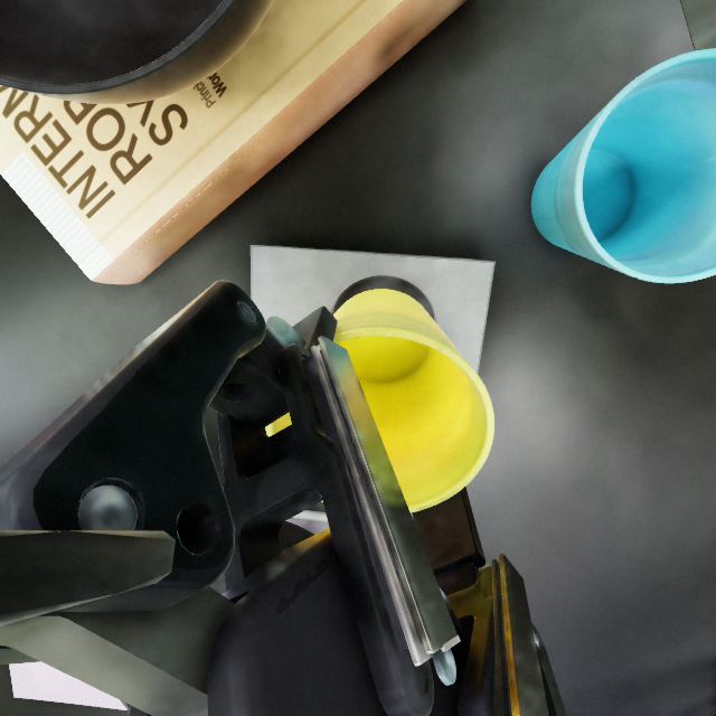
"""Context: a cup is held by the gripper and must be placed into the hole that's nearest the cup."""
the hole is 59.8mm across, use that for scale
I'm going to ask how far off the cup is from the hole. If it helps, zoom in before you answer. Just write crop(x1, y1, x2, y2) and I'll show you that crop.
crop(260, 220, 500, 460)
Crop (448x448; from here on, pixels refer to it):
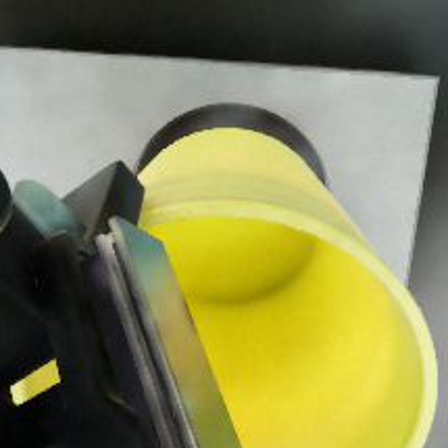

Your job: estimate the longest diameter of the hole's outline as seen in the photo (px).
203 px

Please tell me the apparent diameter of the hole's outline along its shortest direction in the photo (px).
195 px

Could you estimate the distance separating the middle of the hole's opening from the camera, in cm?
22.4 cm

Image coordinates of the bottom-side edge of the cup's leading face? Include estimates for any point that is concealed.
(225, 304)

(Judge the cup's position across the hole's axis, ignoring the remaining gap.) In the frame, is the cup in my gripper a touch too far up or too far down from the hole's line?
down

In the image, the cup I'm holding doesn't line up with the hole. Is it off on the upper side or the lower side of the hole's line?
lower

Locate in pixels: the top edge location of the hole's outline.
(229, 101)

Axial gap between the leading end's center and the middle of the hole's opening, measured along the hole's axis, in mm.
Unclear when looking along the axis: about 0 to 16 mm. A side view would settle it.

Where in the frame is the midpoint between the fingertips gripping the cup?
(221, 336)

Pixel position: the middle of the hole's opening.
(228, 204)

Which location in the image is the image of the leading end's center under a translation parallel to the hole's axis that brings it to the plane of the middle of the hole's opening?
(227, 215)

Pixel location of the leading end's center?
(227, 219)

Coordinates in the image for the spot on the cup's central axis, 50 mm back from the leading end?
(225, 304)

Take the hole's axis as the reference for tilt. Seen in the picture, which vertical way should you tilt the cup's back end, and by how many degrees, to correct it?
Up, 10°

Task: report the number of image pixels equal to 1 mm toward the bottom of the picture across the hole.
3.3

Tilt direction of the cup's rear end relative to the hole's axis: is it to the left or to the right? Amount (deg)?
Right, 1 degree

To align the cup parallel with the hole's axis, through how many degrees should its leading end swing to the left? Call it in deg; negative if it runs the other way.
-1

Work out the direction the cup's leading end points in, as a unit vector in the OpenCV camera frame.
[0.06, -0.43, 0.90]

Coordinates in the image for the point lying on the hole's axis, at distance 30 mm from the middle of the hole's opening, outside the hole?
(226, 228)

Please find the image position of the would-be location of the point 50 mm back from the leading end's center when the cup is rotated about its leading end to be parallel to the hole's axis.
(222, 269)
